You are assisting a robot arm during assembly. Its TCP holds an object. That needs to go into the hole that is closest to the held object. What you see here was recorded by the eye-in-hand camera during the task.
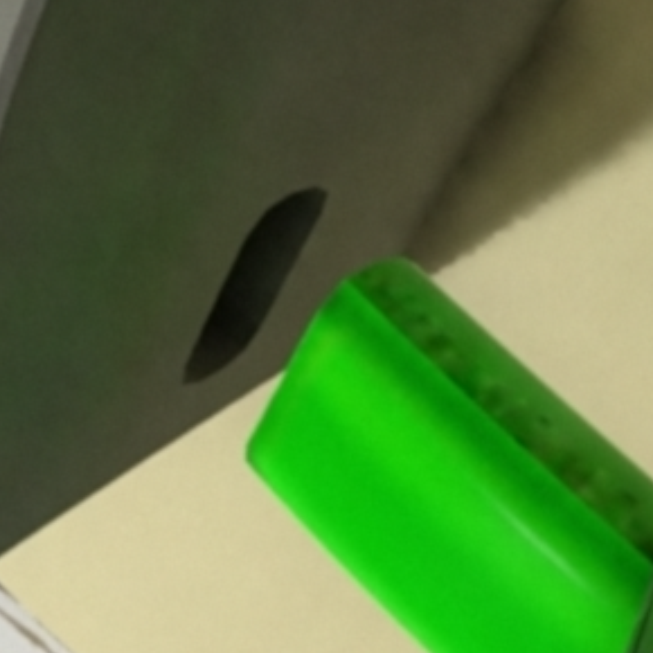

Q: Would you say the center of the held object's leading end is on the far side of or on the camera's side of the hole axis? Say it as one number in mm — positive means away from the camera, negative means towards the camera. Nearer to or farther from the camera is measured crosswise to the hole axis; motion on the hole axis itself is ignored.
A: -13.5
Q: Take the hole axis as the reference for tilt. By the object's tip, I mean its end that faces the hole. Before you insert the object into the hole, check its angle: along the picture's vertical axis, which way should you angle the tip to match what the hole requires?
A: Down
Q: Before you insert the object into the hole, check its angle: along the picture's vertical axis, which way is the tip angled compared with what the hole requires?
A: Up
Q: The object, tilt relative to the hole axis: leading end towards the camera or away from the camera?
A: away
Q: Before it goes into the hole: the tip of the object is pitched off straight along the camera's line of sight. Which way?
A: Away from the lens
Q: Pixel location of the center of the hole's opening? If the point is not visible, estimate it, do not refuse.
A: (253, 288)
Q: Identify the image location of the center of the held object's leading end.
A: (326, 364)
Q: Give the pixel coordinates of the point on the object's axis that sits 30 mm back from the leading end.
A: (590, 615)
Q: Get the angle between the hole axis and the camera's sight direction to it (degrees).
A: 71 degrees
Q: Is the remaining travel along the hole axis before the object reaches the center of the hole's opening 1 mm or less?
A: no
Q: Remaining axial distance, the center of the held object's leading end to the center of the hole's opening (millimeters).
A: 14.2 mm
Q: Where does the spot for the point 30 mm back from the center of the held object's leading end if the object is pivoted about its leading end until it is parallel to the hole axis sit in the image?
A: (609, 579)
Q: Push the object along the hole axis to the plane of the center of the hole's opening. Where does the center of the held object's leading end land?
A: (208, 264)
